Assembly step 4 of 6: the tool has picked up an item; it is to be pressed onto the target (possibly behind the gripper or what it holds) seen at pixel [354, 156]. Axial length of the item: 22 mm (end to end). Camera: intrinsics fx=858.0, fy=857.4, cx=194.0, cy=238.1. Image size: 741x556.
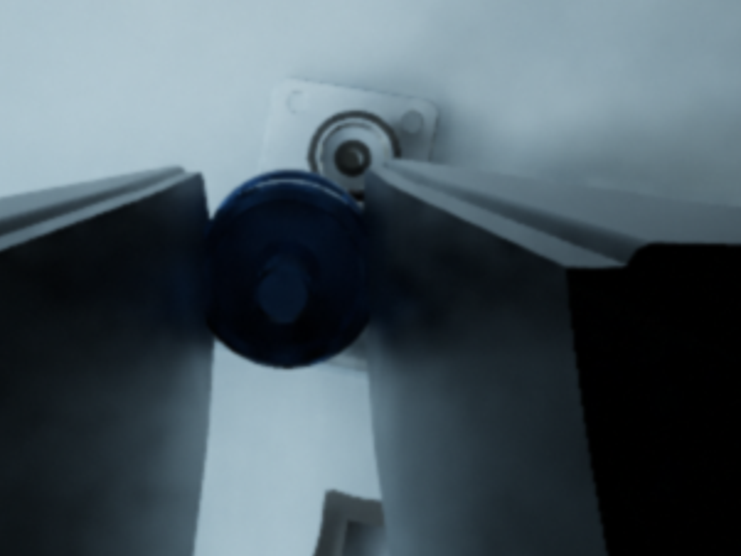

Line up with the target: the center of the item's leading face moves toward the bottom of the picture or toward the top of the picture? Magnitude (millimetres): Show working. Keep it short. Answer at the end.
Lower end at (289, 251), target at (354, 156)
Gap along the axis ≈ 7.6 mm
Pushed straight on, it lands at (289, 249)
Its miss has a component of 93.0 px toward the bottom of the picture
Scale that way ≈ 10.94 px/mm
Offset = 93.0 / 10.94 = 8.5 mm
=> Up, 8.5 mm
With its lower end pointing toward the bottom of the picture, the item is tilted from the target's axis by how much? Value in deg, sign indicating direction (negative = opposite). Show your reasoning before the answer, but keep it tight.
Lower end at (289, 251)
20 mm back along its center line: (283, 290)
If it were straight, that would be at (288, 259)
The difference has a component of 31.0 px toward the bottom of the picture
At about 16.66 px/mm, that's 31.0 / 16.66 = 1.9 mm
Its tail end leans asin(1.9 / 20) = 5° that way, so its lower end points toward the top of the picture
=> -5
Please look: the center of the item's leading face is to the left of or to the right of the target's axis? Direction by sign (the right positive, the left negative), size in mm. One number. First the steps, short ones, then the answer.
Lower end at (289, 251), target at (354, 156)
Gap along the axis ≈ 7.6 mm
Pushed straight on, it lands at (289, 249)
Its miss has a component of 64.7 px to the left
Scale that way ≈ 11.05 px/mm
Offset = 64.7 / 11.05 = 5.9 mm
=> -5.9
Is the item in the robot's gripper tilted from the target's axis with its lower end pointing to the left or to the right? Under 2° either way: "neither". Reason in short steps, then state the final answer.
Lower end at (289, 251)
20 mm back along its center line: (283, 290)
If it were straight, that would be at (288, 259)
The difference has a component of 5.6 px to the left
At about 16.78 px/mm, that's 5.6 / 16.78 = 0.3 mm
Its tail end leans asin(0.3 / 20) = 1° that way, so its lower end points to the right
=> neither
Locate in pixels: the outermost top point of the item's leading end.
(289, 168)
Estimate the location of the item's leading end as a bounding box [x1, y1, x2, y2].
[207, 169, 372, 331]
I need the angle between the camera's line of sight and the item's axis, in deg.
7°
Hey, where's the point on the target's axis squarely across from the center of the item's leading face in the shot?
(360, 148)
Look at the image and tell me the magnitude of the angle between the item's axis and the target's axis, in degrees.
5°
